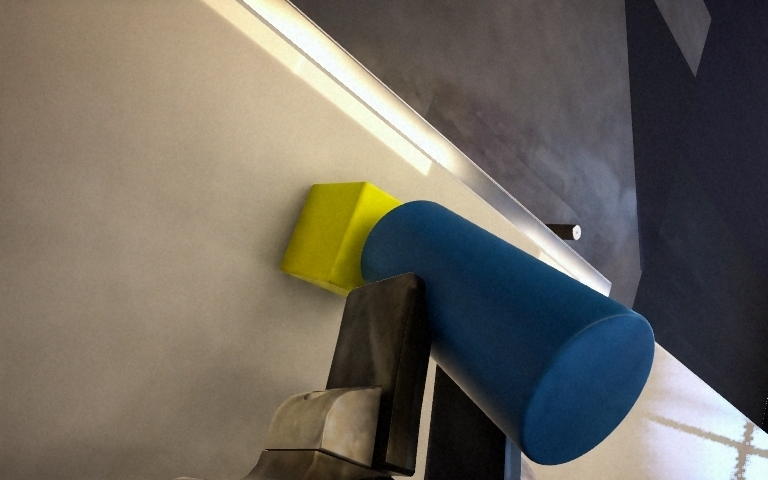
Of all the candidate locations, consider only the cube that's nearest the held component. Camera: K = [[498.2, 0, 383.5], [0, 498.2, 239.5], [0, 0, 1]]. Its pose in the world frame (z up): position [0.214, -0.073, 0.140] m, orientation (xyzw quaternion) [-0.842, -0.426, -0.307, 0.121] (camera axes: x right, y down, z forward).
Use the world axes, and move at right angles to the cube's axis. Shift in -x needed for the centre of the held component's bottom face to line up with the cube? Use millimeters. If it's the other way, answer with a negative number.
+3
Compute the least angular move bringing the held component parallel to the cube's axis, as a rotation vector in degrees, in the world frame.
[-18, -9, 0]
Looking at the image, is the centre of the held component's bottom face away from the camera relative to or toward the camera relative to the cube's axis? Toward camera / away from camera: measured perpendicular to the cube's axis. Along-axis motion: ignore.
away
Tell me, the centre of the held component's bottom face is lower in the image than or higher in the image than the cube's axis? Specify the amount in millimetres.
0 mm
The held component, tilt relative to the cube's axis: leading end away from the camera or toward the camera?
away
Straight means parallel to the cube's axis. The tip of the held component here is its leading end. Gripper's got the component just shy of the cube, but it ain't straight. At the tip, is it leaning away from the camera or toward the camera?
Away
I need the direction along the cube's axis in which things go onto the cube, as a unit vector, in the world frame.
[0.00, 0.00, -1.00]
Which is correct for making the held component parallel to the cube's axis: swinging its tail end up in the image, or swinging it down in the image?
up
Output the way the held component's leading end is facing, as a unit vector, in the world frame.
[-0.16, 0.31, -0.94]
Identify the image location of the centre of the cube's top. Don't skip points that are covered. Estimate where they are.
x=387, y=250
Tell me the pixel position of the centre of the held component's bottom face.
x=411, y=253
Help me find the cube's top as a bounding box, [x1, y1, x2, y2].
[328, 179, 437, 315]
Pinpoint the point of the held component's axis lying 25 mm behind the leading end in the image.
x=466, y=297
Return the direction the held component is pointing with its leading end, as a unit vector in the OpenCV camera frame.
[-0.45, -0.37, 0.81]
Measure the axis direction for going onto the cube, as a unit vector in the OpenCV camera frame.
[-0.62, -0.06, 0.78]
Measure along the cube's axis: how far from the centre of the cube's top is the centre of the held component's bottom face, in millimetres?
6 mm
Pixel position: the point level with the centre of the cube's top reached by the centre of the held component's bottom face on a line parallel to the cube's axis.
x=397, y=251
